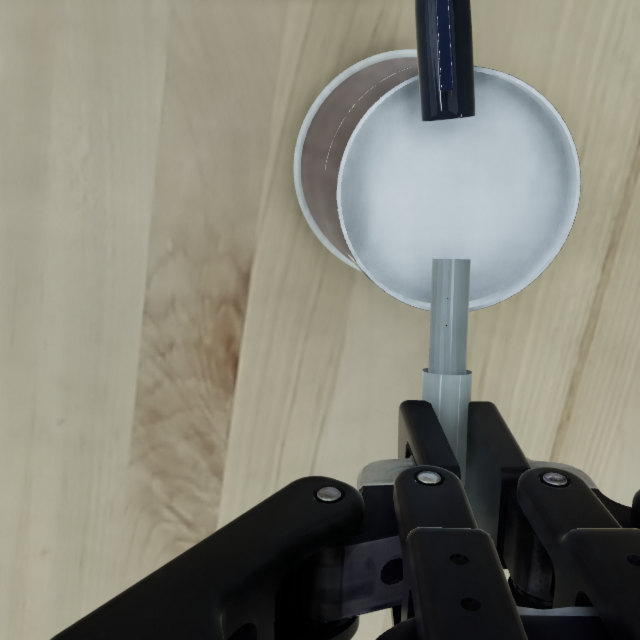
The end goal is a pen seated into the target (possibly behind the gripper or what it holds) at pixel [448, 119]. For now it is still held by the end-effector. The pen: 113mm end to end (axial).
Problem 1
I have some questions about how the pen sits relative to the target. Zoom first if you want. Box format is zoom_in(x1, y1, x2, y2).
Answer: zoom_in(250, 40, 640, 430)
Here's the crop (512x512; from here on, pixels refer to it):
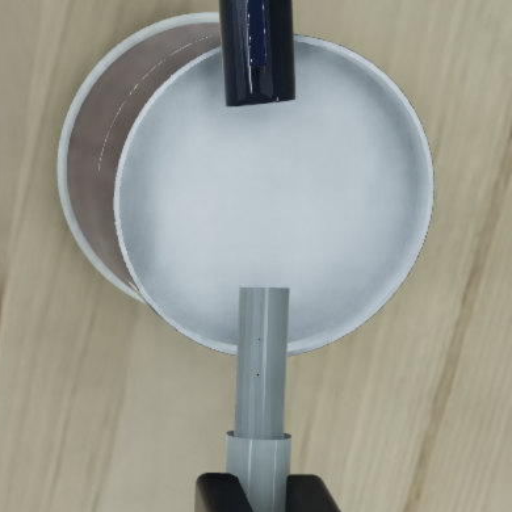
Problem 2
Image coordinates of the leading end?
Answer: (264, 287)
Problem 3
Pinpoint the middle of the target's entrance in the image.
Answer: (260, 104)
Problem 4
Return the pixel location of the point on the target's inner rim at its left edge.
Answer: (230, 107)
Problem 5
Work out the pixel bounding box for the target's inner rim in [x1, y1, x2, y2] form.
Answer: [231, 100, 290, 107]
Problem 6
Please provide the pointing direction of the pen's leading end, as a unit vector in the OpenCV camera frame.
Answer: [0.02, -1.00, -0.09]
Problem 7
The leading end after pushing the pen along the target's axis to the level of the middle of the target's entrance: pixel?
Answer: (254, 105)
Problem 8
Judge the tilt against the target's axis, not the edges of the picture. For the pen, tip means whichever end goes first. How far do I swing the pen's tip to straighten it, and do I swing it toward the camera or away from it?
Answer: 11°, toward the camera
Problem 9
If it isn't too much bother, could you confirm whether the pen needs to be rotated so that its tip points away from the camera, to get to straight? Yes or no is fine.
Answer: No
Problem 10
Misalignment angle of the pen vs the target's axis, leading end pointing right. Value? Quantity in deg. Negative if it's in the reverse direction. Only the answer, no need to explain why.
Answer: 5
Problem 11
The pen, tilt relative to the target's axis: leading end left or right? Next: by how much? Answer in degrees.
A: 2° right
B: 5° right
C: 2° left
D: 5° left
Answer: B
